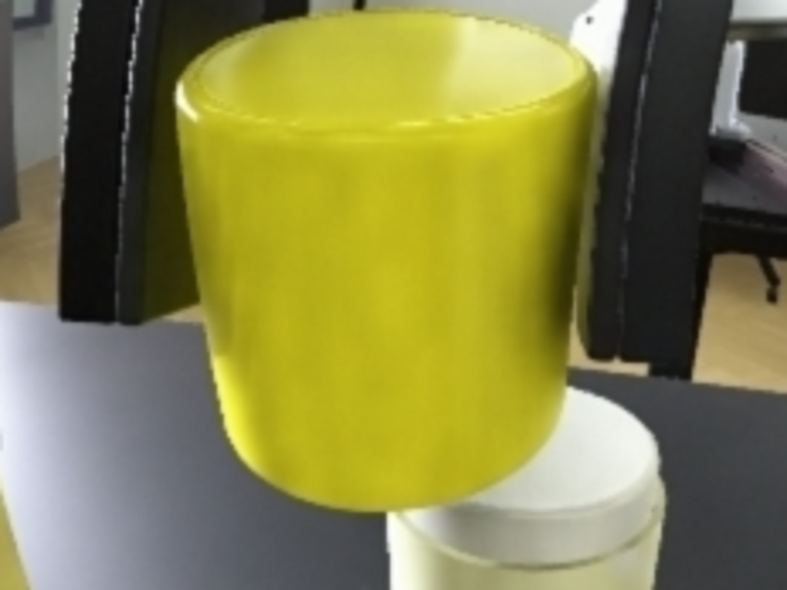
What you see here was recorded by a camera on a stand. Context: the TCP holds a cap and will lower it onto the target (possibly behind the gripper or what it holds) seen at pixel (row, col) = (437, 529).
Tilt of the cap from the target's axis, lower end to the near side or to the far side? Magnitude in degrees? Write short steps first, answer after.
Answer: If it were straight, the cap would be seen about 63° from end-on
It's seen about 52° from end-on
Its top leans 63 - 52 = 11° to the near side, so its lower end points to the far side
Final answer: Far side, 11 deg
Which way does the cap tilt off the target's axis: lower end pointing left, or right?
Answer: Right
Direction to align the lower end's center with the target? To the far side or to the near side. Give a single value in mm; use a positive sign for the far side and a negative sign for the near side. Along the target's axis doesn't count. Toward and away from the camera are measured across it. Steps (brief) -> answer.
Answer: Lower end at (393, 384), target at (529, 437)
Gap along the axis ≈ 5.8 mm
Pushed straight on, it lands at (394, 442)
Its miss has a component of 8.4 px to the near side
Scale that way ≈ 5.56 px/mm
Offset = 8.4 / 5.56 = 1.5 mm
Final answer: 1.5
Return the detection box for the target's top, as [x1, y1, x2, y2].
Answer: [395, 378, 662, 514]
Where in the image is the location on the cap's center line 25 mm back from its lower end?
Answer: (386, 107)
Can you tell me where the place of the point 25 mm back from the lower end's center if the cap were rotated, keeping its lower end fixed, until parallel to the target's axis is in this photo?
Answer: (404, 91)
